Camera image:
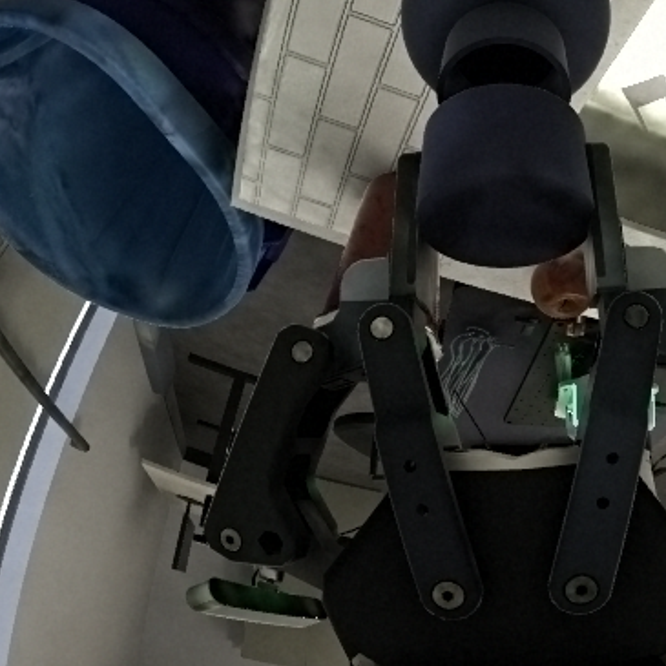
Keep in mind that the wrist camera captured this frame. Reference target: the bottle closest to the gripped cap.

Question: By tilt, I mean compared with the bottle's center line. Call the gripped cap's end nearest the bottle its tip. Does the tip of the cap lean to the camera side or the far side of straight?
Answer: It leans to the camera side, by 11°.
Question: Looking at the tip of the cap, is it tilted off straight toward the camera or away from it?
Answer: Toward
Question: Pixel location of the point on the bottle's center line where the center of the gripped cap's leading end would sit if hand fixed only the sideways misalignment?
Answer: [503, 118]
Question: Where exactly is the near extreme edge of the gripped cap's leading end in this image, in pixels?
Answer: [506, 80]
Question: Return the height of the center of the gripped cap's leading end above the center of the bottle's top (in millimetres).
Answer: 10.1
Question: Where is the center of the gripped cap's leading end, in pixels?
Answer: [504, 139]
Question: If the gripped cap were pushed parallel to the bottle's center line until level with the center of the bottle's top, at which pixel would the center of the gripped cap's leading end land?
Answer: [504, 117]
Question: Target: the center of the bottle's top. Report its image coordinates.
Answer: [503, 96]
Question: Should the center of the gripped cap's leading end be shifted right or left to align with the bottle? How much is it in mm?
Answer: 0.4 mm left
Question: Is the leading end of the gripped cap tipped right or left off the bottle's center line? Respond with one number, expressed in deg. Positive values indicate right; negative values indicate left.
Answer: -2
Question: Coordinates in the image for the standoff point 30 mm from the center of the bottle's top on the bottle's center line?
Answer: [502, 171]
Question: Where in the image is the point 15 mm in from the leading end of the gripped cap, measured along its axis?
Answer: [505, 186]
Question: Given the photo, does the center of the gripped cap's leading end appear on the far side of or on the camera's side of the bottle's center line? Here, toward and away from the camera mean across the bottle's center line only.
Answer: far side
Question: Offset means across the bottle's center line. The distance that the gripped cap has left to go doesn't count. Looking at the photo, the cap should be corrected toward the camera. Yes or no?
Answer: Yes
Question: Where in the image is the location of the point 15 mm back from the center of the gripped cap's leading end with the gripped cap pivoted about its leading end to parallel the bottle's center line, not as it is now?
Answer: [503, 178]
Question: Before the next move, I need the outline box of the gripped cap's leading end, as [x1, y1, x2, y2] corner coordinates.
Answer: [423, 81, 584, 186]
